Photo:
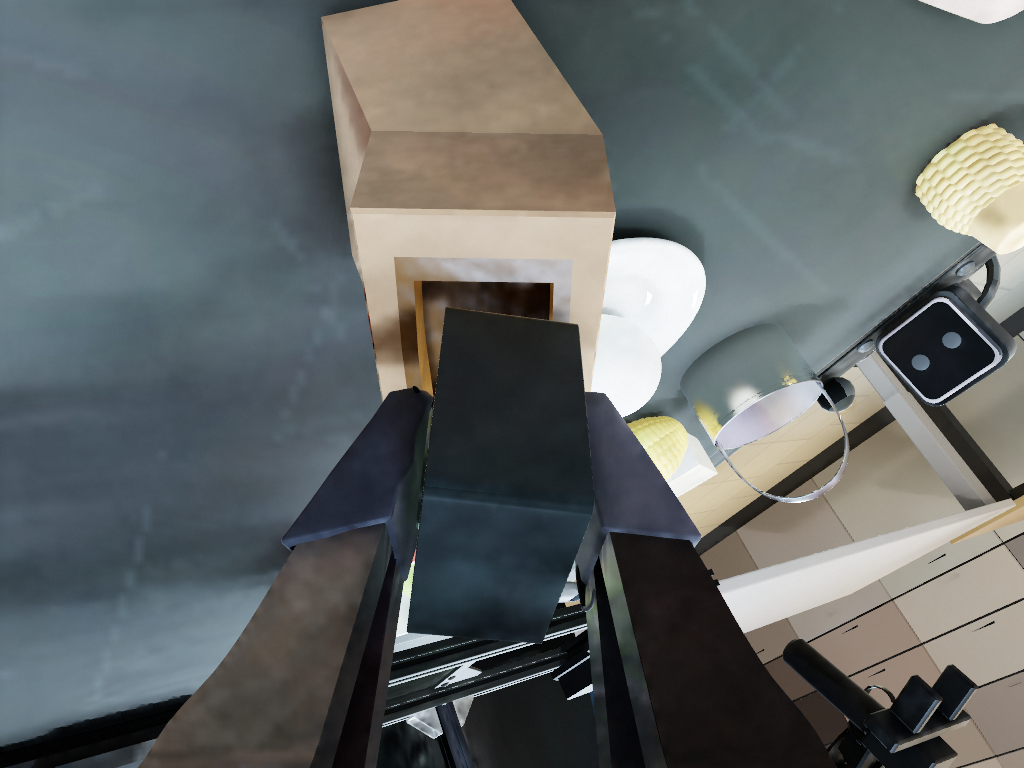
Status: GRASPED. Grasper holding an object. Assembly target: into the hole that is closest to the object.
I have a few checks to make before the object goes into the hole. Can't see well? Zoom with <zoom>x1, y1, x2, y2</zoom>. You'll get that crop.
<zoom>290, 160, 800, 670</zoom>
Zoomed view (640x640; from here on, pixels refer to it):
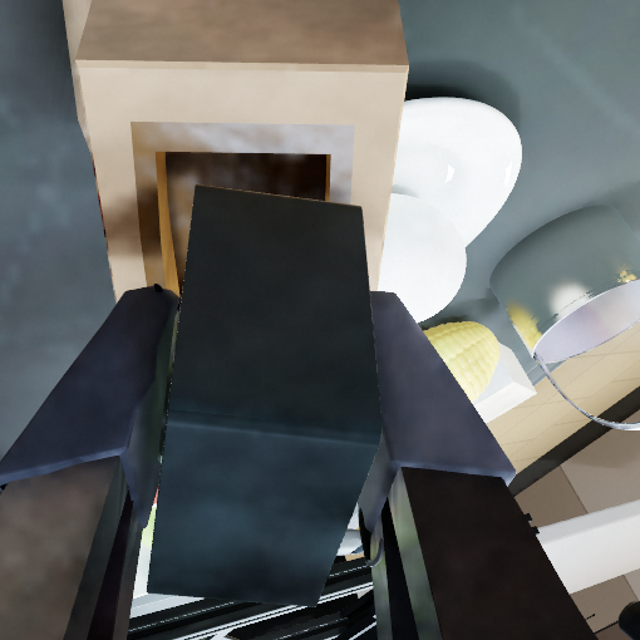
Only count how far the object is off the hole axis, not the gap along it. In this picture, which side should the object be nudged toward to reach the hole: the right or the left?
It should be nudged toward the left.
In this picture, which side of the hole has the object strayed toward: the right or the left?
It has strayed toward the right.
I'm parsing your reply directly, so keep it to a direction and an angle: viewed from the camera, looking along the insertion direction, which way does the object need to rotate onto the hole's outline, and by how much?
counterclockwise 8.0°
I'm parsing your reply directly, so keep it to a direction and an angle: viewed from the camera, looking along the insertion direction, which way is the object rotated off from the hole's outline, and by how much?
clockwise 8.0°
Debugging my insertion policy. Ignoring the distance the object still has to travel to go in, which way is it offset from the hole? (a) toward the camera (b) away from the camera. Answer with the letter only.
b
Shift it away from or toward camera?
Toward
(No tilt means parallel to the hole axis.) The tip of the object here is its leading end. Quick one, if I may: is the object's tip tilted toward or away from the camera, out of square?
Away
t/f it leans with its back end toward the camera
true
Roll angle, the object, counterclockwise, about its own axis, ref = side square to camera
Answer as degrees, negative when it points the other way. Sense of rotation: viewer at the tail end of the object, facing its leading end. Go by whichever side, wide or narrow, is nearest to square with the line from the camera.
-6.8
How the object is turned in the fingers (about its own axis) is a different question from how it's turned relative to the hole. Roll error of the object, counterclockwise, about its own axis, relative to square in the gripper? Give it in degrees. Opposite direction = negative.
-6.6
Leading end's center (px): [258, 292]
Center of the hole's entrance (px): [244, 259]
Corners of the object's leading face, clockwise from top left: [195, 178], [361, 199], [309, 385], [172, 370]
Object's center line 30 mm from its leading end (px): [252, 475]
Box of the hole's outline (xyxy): [151, 151, 334, 346]
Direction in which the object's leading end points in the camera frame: [0.01, -0.69, 0.73]
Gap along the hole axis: 4.9 mm
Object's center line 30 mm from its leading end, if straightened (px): [253, 482]
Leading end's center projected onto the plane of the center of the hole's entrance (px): [259, 267]
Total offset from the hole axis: 2.6 mm
